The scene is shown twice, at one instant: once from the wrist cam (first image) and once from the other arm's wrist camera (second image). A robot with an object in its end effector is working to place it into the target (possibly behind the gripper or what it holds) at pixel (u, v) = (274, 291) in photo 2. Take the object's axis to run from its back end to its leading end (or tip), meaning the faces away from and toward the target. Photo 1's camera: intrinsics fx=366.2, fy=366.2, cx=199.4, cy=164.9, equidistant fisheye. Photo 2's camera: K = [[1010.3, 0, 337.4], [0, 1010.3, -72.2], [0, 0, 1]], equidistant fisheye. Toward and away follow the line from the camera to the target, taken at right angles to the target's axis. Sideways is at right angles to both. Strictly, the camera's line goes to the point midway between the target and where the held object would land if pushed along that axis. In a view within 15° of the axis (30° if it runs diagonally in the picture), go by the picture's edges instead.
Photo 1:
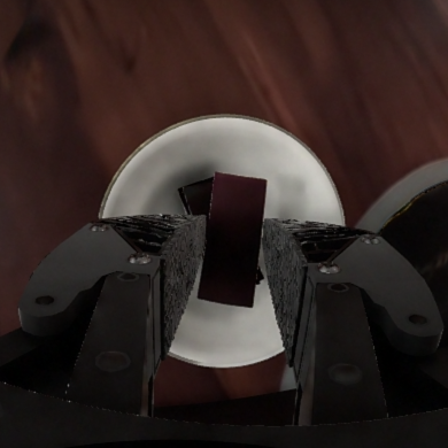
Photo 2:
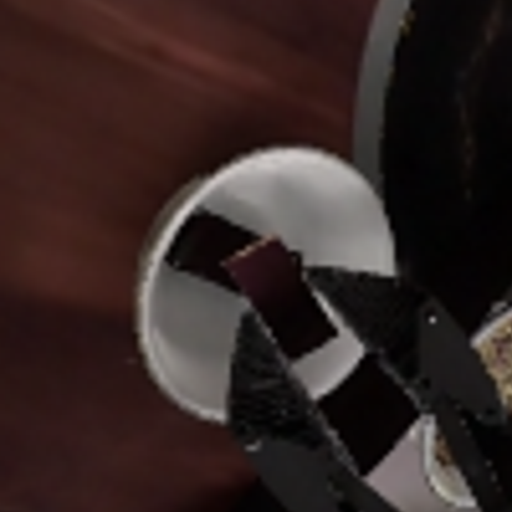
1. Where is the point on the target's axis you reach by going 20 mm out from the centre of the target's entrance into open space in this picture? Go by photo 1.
(244, 242)

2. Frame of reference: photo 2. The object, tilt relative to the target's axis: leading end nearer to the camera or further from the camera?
Further

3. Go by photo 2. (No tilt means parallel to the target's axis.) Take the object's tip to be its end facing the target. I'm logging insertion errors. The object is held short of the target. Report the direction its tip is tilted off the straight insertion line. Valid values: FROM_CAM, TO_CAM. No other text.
FROM_CAM

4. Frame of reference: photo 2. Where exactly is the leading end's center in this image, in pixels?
(282, 299)

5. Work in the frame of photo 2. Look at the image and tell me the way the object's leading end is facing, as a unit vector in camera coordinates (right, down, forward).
[-0.36, -0.11, 0.93]

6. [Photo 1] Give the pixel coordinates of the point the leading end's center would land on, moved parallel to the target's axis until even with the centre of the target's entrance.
(228, 238)

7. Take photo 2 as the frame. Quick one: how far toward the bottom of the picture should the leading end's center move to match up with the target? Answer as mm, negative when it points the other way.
-0.7

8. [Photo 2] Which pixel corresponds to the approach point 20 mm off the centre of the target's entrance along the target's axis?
(304, 309)

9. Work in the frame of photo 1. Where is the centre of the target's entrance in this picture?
(231, 241)

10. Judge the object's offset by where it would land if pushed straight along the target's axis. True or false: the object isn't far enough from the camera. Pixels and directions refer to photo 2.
True

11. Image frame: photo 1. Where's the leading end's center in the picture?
(233, 239)

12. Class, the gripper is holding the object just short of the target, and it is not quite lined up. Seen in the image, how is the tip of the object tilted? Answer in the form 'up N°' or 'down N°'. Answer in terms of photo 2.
up 12°

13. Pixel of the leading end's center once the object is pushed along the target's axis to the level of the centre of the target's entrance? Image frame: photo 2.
(271, 291)
